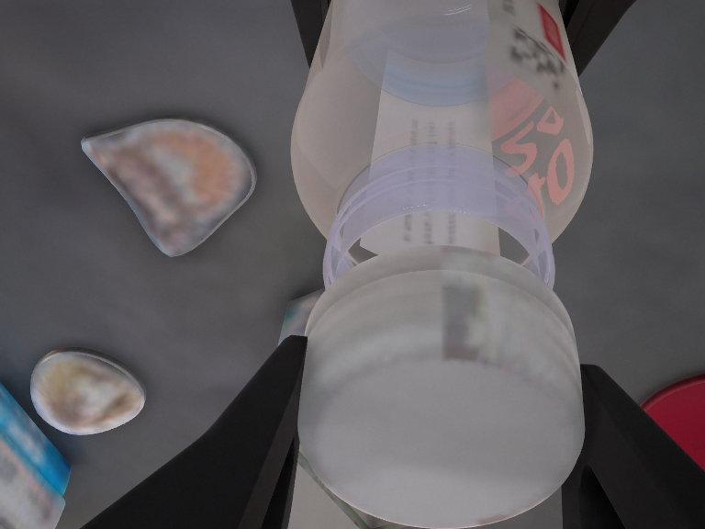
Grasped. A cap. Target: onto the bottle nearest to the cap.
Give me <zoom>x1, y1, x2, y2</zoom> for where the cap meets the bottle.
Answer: <zoom>250, 109, 670, 529</zoom>
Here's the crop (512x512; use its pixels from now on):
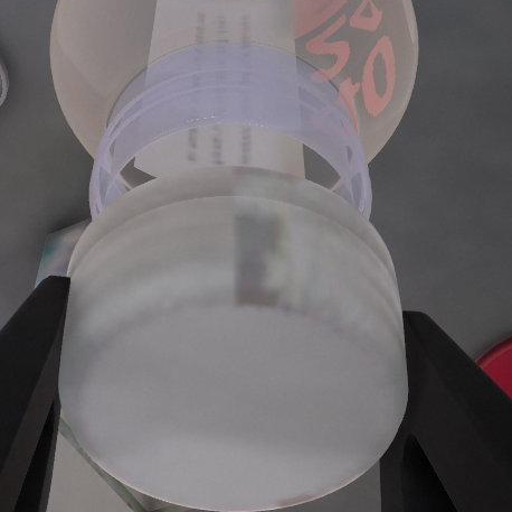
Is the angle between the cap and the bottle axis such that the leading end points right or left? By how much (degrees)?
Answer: Left, 1°
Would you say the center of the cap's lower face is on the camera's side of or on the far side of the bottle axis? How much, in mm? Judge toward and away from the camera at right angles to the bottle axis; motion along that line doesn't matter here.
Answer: Far side, 7.4 mm
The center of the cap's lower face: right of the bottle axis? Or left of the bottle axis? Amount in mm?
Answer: Right, 0.3 mm
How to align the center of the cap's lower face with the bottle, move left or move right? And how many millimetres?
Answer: Left, 0.3 mm
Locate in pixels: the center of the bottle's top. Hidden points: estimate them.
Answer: (227, 232)
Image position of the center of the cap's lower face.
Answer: (229, 291)
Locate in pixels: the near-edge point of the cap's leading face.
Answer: (231, 158)
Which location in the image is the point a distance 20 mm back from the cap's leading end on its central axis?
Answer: (230, 412)
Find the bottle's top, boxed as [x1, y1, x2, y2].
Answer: [91, 117, 367, 329]
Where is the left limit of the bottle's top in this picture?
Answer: (90, 228)
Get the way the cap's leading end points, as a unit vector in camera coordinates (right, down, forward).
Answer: [0.07, -0.60, 0.79]
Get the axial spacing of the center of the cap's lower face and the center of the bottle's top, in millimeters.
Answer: 3.0 mm
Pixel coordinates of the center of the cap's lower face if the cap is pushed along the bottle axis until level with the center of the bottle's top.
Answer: (229, 275)
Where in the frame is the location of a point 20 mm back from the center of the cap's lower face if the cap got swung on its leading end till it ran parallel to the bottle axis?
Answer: (226, 412)
